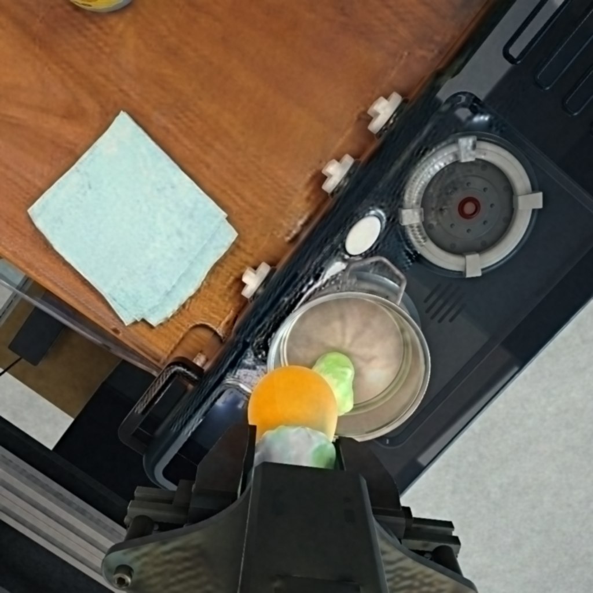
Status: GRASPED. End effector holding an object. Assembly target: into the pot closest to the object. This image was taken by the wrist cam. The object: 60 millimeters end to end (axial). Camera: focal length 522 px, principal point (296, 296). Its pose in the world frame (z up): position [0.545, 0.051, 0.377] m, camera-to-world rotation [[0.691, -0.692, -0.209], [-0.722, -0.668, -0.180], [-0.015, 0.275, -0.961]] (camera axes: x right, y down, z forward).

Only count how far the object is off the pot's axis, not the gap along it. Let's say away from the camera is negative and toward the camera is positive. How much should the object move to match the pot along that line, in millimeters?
-22.9 mm
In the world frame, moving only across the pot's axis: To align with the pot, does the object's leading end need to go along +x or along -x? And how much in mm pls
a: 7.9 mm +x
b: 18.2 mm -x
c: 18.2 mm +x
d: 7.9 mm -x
a
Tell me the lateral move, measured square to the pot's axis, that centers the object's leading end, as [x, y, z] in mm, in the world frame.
[7.9, -37.1, 0.0]
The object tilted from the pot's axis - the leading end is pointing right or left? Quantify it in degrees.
left, 1°
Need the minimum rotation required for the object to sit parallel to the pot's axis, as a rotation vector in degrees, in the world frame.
[-1, 0, 0]
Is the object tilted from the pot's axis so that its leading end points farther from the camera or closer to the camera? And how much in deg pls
closer, 1°
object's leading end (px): (292, 401)
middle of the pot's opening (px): (348, 370)
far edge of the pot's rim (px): (353, 439)
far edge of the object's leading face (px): (296, 437)
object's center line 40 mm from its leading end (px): (292, 452)
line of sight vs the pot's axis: 24°
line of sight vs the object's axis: 28°
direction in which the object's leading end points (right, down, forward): [-0.01, -0.29, 0.96]
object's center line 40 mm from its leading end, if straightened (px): (290, 450)
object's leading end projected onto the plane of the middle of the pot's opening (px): (295, 339)
